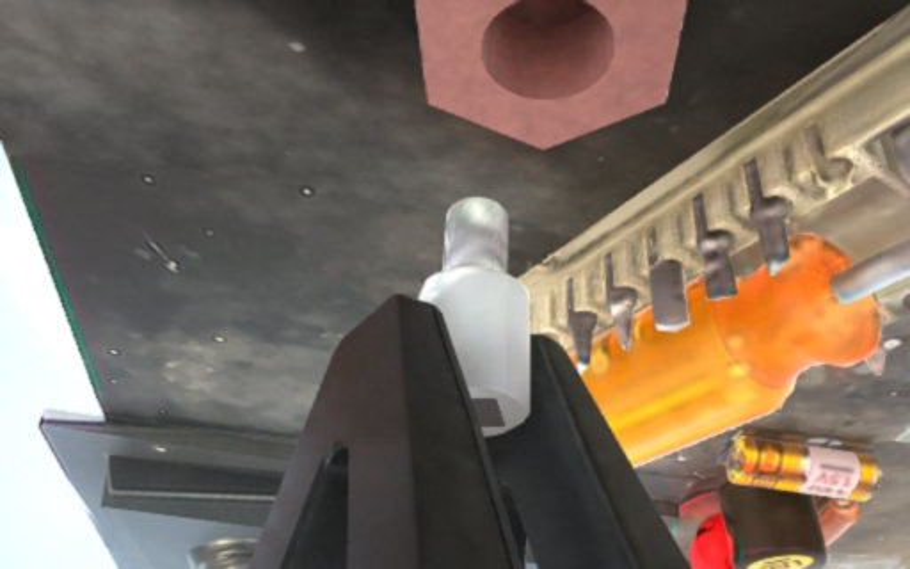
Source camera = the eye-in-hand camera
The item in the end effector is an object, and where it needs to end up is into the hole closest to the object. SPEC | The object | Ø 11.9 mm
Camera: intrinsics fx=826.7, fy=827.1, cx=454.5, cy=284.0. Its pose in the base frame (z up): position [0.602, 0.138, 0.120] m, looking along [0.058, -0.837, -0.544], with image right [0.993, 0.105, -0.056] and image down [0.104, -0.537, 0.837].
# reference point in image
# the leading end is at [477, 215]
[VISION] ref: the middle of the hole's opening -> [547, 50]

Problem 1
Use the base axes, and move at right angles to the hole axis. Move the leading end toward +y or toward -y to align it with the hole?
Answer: +y

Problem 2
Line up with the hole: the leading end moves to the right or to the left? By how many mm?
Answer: 8.0 mm right

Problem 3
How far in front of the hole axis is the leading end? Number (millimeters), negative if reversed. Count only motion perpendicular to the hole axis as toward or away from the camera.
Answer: -2.0

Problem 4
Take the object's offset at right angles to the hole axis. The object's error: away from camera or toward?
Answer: Away from the camera.

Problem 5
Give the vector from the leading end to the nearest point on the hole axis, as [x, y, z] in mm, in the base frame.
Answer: [7.6, 3.2, 0.0]

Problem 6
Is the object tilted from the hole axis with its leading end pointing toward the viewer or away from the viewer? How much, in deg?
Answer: 1 deg away

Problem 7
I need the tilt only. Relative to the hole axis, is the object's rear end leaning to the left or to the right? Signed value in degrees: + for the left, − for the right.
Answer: 0

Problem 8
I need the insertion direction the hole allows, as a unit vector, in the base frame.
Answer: [0.00, 0.00, -1.00]

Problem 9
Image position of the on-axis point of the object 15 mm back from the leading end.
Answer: [472, 327]

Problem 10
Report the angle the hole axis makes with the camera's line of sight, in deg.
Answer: 41

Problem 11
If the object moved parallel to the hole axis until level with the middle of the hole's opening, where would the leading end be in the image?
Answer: [485, 62]
